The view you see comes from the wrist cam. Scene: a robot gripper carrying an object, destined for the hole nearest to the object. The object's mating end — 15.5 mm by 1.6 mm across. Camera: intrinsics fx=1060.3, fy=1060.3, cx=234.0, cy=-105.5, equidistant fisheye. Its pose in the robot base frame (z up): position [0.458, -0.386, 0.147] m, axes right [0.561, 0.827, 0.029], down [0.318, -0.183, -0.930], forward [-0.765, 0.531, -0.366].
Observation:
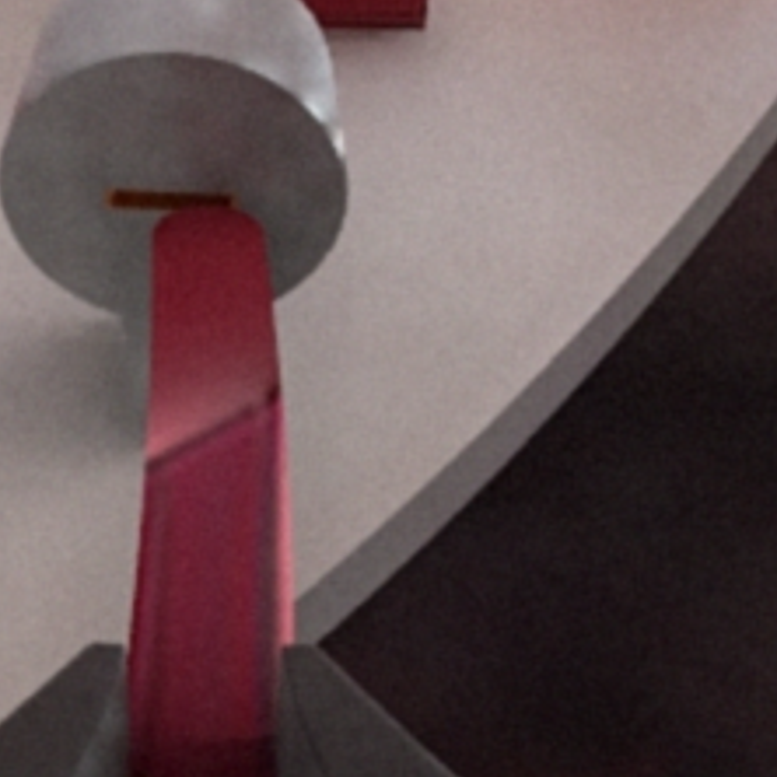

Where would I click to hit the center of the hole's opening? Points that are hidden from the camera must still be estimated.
(171, 201)
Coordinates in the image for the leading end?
(210, 210)
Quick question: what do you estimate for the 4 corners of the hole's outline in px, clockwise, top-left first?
(111, 189), (232, 194), (231, 212), (111, 207)
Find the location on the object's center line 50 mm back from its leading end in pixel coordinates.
(203, 503)
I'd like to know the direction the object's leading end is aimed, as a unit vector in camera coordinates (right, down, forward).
[0.00, -0.37, 0.93]
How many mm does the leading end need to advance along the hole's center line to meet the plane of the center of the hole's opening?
2.2 mm
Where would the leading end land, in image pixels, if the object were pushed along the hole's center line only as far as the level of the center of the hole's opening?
(210, 200)
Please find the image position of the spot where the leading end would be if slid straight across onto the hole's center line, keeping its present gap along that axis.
(170, 211)
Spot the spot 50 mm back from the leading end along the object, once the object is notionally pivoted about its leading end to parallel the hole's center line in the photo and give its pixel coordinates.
(200, 500)
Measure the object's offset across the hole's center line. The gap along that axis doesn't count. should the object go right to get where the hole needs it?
no
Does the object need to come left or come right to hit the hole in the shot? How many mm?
Left, 5.6 mm
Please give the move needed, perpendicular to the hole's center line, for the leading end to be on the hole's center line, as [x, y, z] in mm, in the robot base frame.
[-3.2, -4.6, -0.4]
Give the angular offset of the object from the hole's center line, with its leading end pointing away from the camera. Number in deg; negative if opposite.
-0.5
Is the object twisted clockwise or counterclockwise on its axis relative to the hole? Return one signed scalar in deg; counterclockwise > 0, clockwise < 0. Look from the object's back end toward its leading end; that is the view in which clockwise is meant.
+0.2
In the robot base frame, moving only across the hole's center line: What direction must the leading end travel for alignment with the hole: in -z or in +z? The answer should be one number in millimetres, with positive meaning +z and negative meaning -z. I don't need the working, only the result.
-0.4
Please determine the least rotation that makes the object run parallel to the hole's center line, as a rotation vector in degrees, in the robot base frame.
[0, 0, 0]
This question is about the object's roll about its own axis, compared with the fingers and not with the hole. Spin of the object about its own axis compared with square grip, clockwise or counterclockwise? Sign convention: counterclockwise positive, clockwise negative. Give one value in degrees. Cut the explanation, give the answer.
-0.7
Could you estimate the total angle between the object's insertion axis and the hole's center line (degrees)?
0.6°
